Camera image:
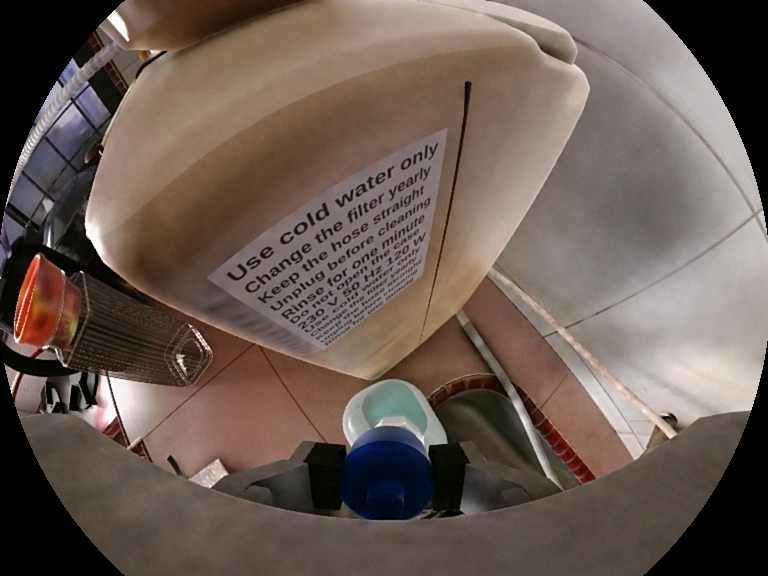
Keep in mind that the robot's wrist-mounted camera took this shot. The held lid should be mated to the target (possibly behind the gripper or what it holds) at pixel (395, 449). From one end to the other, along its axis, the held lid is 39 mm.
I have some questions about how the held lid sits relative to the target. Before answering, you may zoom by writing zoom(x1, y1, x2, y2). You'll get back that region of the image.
zoom(330, 400, 480, 550)
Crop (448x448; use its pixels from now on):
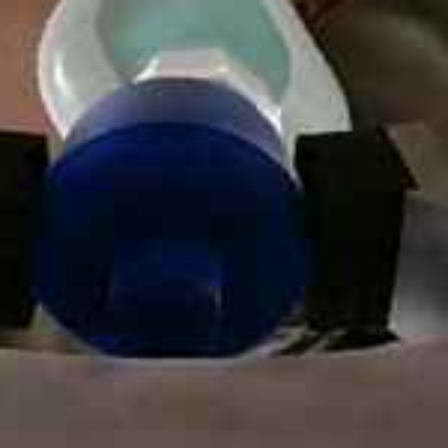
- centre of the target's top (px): (195, 148)
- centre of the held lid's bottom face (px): (173, 182)
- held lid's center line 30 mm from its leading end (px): (165, 284)

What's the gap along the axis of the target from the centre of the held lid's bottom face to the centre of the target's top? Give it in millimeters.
Hard to tell when looking along the axis: roughly 0 to 10 mm. A side view would settle it.
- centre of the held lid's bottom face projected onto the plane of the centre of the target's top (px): (174, 175)
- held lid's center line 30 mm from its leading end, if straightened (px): (165, 267)

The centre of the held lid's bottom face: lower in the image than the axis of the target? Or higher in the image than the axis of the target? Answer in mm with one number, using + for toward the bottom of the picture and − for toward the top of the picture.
3.7

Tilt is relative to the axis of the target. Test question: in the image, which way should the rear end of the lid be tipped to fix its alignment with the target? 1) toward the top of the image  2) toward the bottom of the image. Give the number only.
1
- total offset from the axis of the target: 4.6 mm
